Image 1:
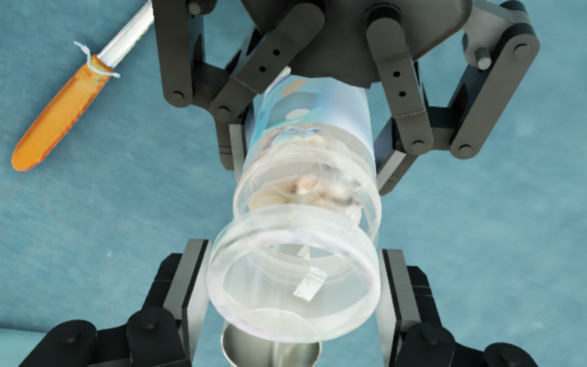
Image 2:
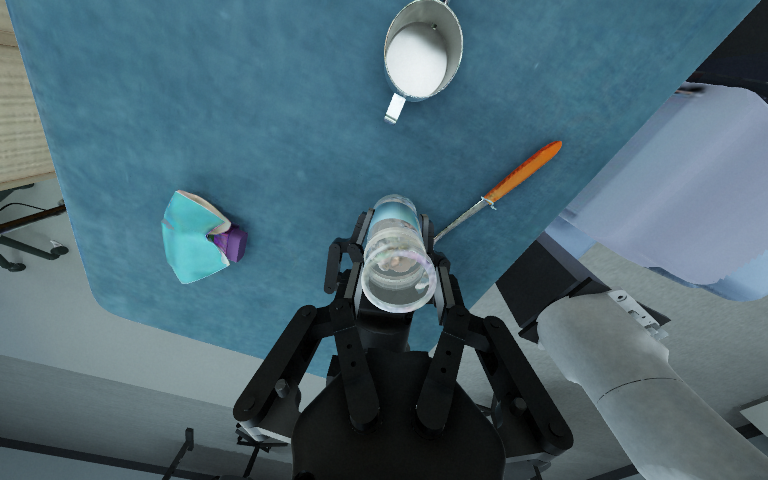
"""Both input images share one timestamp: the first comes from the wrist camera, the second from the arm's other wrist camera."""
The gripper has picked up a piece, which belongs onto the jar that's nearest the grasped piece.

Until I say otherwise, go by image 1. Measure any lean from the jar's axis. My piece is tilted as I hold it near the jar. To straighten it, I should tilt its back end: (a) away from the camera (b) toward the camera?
b
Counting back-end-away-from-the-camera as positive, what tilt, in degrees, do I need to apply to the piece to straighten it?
-8 degrees
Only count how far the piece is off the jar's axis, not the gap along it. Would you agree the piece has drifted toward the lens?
No
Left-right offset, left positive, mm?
2.0 mm
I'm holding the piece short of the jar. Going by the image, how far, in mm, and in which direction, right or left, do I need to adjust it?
2.0 mm, right
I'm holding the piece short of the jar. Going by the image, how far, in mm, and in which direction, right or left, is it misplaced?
2.0 mm, left
